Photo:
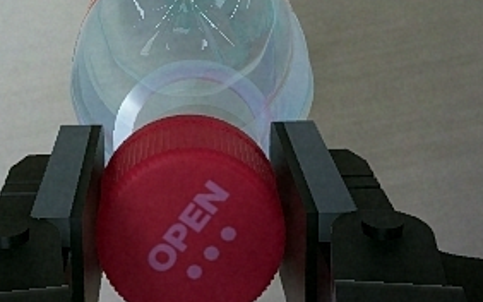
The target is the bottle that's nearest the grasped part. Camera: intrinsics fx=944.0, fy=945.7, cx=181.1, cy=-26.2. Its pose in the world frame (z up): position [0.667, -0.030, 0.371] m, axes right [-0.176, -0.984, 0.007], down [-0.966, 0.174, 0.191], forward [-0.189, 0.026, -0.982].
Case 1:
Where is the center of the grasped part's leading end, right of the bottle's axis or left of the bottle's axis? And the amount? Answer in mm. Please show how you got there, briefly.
Leading end at [188, 199], bottle at [194, 140]
Gap along the axis ≈ 32.4 mm
Pushed straight on, it lands at [186, 128]
Its miss has a component of 8.0 px left
Scale that way ≈ 5.11 px/mm
Offset = 8.0 / 5.11 = 1.6 mm
Answer: 1.6 mm left
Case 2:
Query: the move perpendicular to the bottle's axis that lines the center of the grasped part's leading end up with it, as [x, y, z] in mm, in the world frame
[-2.6, -1.2, 0.0]
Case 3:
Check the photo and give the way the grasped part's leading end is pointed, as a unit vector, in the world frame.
[-0.01, 0.01, -1.00]
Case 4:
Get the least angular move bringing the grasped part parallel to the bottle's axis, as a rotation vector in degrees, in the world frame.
[-1, -1, 0]
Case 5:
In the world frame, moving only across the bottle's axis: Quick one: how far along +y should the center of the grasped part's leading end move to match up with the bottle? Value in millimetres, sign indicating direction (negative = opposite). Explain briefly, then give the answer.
Move right ≈ 1.6 mm, along [-0.13, -0.99, 0.00]
Move farther from the camera ≈ 2.4 mm, along [-0.99, 0.13, 0.00]
y: 1.6 × -0.99 + 2.4 × 0.13 = -1.3 mm
Answer: -1.3
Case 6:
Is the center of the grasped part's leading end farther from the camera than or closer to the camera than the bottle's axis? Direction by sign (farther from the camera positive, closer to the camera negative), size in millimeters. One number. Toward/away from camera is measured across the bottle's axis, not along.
-2.4
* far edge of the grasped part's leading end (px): [192, 282]
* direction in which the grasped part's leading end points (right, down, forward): [-0.02, -0.18, 0.98]
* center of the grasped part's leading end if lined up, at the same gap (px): [199, 212]
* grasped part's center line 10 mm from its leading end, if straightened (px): [189, 227]
